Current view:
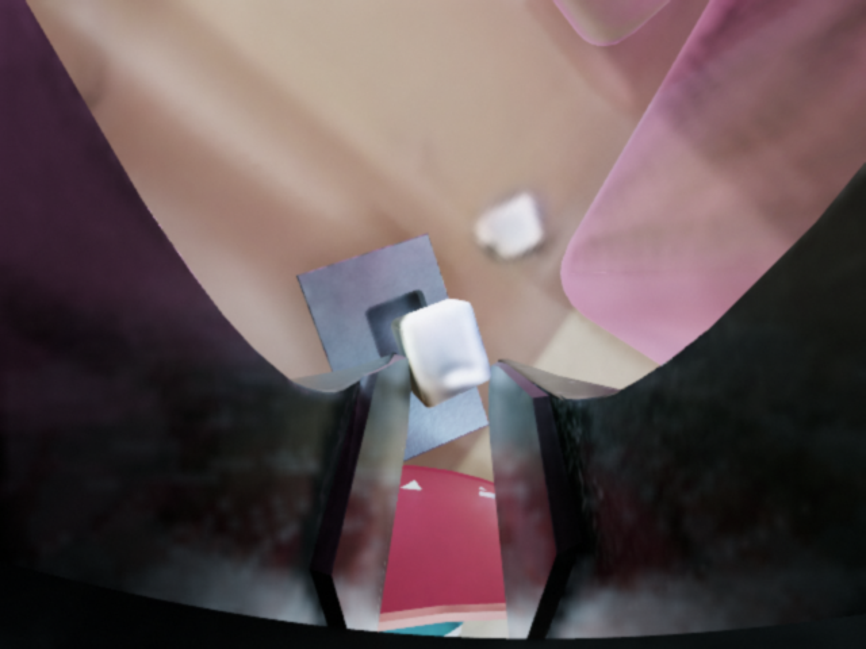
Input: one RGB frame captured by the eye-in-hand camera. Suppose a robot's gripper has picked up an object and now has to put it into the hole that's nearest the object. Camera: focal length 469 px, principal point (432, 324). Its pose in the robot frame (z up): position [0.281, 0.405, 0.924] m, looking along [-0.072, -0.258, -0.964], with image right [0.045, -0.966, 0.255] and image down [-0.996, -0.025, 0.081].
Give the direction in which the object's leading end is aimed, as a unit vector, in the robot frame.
[0.00, -0.01, -1.00]
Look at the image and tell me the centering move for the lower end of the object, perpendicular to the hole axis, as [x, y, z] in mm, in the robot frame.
[1.6, 3.4, 0.0]
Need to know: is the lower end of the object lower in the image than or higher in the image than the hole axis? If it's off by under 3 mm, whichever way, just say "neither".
neither
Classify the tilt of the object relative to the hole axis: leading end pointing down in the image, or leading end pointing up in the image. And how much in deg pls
0 deg
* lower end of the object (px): (433, 346)
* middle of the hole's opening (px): (404, 332)
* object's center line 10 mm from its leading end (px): (443, 351)
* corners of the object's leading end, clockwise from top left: (387, 319), (454, 296), (476, 371), (413, 396)
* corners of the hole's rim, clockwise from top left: (362, 308), (421, 288), (443, 354), (386, 375)
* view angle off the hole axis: 13 deg
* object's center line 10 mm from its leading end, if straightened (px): (443, 351)
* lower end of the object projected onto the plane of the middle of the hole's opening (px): (414, 337)
